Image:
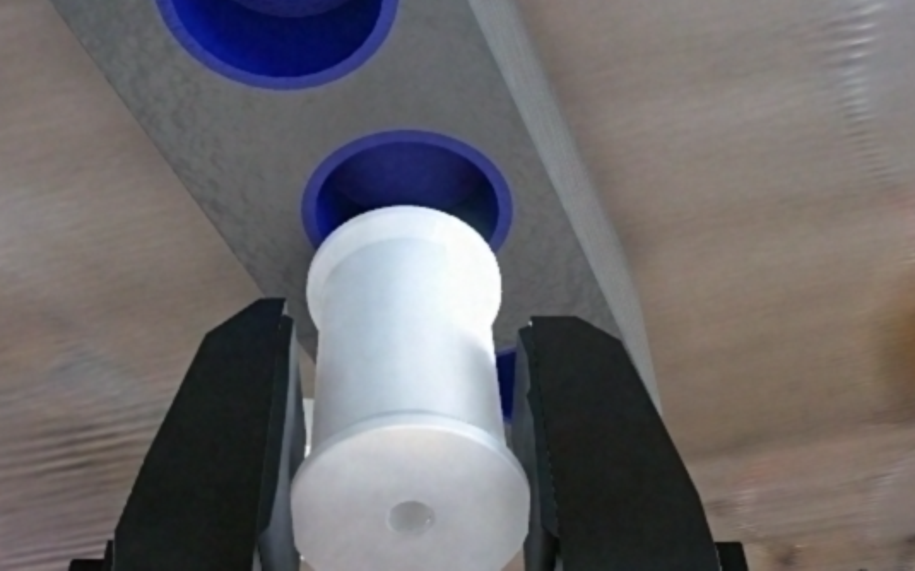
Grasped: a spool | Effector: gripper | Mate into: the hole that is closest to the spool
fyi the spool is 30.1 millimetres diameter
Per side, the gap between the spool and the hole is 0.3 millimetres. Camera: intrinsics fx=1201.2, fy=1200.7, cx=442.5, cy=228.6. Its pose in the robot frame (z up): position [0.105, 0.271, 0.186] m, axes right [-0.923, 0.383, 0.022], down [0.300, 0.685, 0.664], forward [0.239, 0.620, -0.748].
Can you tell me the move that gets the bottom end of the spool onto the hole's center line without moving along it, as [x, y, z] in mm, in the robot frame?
[-0.2, 0.7, 0.0]
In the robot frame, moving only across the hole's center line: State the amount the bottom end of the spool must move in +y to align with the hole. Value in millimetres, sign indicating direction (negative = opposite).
0.7
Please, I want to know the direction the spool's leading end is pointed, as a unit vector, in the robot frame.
[0.08, 0.14, -0.99]
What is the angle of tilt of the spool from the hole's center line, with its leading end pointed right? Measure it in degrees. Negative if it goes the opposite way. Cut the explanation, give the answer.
-1.0
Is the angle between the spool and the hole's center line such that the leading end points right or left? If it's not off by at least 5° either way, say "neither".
neither
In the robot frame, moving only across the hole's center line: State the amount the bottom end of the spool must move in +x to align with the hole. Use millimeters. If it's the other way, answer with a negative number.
-0.2
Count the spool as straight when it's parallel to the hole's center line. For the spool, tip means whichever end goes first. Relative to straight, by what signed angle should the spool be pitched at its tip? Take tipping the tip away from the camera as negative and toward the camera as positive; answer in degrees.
+9.2°
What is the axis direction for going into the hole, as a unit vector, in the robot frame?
[0.00, 0.00, -1.00]
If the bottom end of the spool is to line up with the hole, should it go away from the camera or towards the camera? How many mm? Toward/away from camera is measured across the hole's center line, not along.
away, 0.5 mm
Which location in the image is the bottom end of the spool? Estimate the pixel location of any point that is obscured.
[404, 287]
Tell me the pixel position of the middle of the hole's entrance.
[407, 214]
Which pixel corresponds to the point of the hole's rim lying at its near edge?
[407, 141]
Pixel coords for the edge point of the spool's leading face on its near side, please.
[403, 204]
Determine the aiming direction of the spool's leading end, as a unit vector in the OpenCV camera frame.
[-0.04, -0.54, 0.84]
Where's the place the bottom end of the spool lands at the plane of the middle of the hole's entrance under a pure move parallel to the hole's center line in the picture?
[404, 212]
